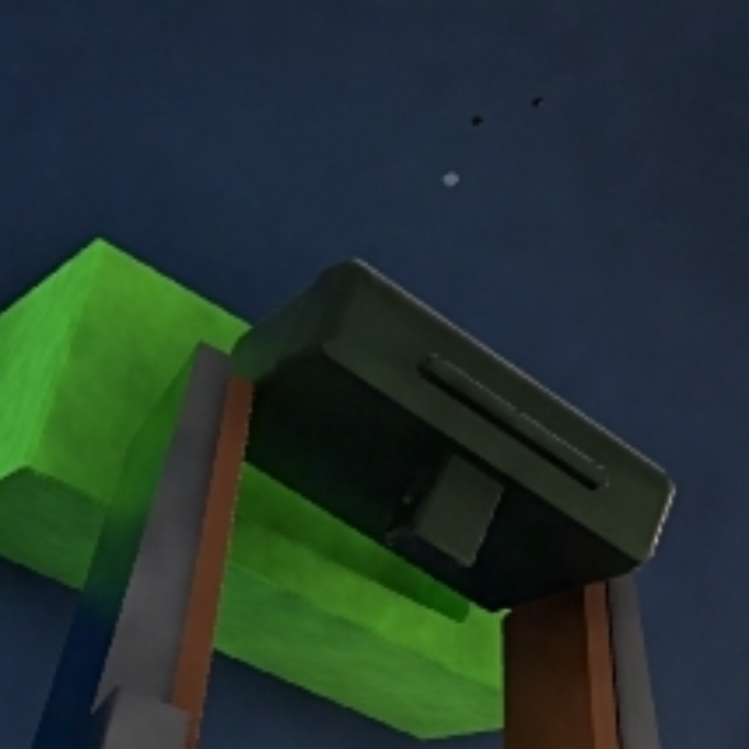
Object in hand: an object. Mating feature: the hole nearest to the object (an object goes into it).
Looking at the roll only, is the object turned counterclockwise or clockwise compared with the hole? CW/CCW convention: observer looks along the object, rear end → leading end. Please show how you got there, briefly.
Across its leading end, its midline runs from (214, 379) to (513, 569)
Matched to the hole, that would run from (204, 405) to (521, 545)
So it's rolled about 9° clockwise
Final answer: clockwise

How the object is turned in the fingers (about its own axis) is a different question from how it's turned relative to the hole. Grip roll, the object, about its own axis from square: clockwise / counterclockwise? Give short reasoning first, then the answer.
Across its leading end, its midline runs from (214, 379) to (513, 569)
Square in the fingers, that would run from (206, 398) to (519, 551)
So it's rolled about 7° clockwise
Final answer: clockwise

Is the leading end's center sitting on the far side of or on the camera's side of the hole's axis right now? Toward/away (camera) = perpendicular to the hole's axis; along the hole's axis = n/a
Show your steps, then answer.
Leading end at (370, 478), hole at (339, 492)
Gap along the axis ≈ 11.7 mm
Pushed straight in, it lands at (312, 500)
Its miss has a component of 27.8 px towards the camera
Scale that way ≈ 6.44 px/mm
Offset = 27.8 / 6.44 = 4.3 mm
Final answer: camera's side

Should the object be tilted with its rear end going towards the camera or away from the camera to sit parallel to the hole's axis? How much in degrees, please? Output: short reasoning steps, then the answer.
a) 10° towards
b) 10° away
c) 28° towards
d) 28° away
If it were straight, the object would be seen about 40° from end-on
It's seen about 30° from end-on
Its rear end leans 40 - 30 = 10° towards the camera, so its leading end points away from the camera
Final answer: b

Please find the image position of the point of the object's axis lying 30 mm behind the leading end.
(509, 409)

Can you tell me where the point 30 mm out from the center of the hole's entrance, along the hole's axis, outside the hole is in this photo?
(502, 429)

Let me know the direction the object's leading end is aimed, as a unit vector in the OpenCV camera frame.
[-0.45, 0.17, 0.87]

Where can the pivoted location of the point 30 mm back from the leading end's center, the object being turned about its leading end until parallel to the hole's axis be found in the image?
(551, 409)
